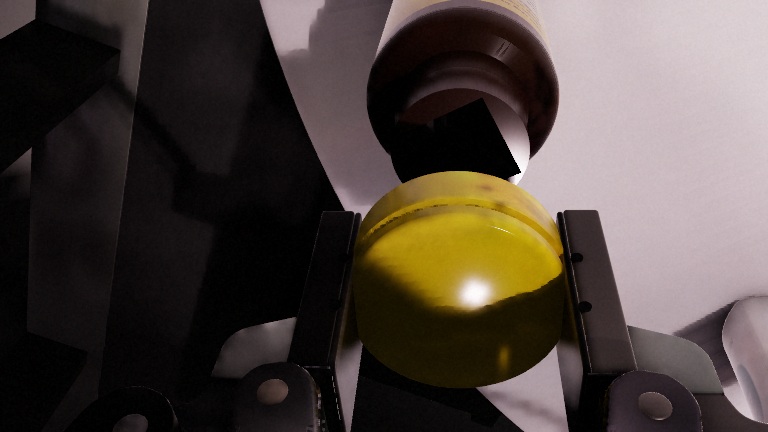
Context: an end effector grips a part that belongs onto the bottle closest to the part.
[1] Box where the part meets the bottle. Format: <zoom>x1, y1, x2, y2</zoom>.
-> <zoom>250, 0, 670, 420</zoom>
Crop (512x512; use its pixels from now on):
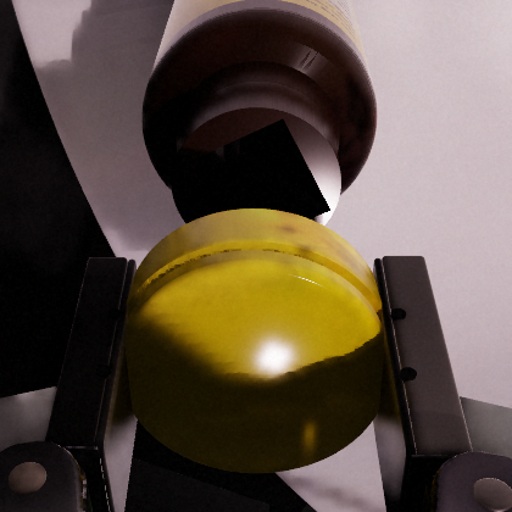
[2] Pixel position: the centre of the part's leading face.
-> (252, 320)
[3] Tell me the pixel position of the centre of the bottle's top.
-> (255, 185)
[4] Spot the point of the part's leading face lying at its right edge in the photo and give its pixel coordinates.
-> (382, 325)
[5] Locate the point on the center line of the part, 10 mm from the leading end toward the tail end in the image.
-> (252, 360)
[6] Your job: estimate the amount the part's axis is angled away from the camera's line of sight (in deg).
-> 36.0
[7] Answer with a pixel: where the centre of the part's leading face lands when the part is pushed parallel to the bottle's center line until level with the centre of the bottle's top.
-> (256, 209)
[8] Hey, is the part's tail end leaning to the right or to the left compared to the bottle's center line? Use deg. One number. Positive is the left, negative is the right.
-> -1.0
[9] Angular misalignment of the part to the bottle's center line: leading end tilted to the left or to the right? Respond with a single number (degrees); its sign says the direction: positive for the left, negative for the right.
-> 1.0
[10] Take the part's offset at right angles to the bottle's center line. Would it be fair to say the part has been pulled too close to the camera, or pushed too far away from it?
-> pushed
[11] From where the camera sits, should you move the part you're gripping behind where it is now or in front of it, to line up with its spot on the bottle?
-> In front
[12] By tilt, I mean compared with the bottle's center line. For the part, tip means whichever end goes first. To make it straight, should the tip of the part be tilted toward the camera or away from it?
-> The tip should be tilted 2.4° toward the camera.
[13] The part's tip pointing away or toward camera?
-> away
